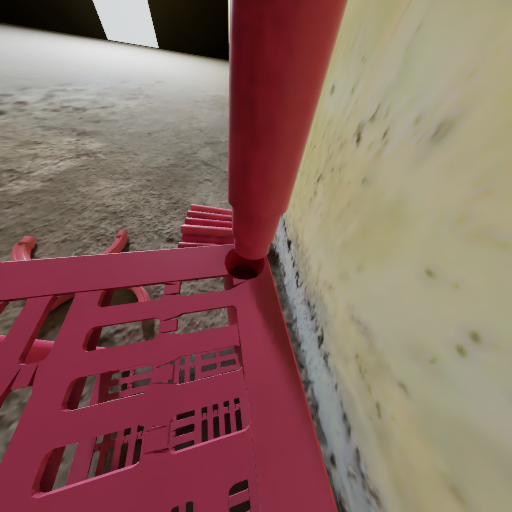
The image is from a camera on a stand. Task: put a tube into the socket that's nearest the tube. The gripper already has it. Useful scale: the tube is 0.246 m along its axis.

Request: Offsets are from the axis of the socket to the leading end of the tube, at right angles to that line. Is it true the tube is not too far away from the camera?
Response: No

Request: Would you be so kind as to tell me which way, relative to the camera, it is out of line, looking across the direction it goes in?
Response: Away from the camera

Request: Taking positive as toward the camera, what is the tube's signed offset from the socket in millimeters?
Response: -4.5 mm

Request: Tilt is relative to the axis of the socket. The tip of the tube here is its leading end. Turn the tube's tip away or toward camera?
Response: away

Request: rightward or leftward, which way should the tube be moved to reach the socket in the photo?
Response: leftward

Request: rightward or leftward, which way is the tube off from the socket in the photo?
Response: rightward

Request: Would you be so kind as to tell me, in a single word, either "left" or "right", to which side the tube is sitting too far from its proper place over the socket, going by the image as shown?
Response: right
